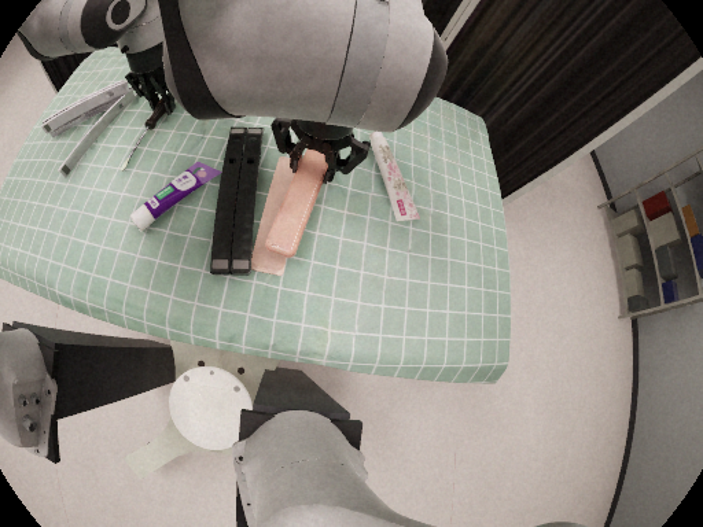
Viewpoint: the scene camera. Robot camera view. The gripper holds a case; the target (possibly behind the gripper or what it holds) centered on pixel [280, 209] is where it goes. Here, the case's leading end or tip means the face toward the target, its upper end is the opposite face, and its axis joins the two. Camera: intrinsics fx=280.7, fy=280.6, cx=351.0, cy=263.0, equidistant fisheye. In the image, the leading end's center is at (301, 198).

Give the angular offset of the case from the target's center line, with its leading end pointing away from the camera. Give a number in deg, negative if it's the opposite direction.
1
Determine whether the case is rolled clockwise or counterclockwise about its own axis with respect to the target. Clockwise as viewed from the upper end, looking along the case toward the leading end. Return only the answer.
Clockwise
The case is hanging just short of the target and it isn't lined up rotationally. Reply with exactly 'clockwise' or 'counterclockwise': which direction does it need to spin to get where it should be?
counterclockwise
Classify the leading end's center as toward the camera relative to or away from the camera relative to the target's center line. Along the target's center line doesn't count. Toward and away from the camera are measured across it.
Away
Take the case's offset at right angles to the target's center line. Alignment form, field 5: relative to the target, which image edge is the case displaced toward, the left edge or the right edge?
Right edge
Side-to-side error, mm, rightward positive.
29.7 mm
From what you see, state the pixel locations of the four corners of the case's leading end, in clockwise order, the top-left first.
(309, 148), (333, 156), (293, 260), (263, 250)
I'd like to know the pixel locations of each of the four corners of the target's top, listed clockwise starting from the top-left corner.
(279, 155), (308, 161), (283, 276), (248, 269)
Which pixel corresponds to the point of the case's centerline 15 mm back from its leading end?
(302, 193)
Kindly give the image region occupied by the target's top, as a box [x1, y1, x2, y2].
[248, 155, 308, 276]
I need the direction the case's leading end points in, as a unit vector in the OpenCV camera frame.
[-0.24, 0.27, 0.93]
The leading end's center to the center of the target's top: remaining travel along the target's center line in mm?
Can't tell exactly at this size: probably 12 to 58 mm. A closer look would settle it.
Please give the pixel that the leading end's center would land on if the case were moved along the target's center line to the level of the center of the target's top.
(300, 203)
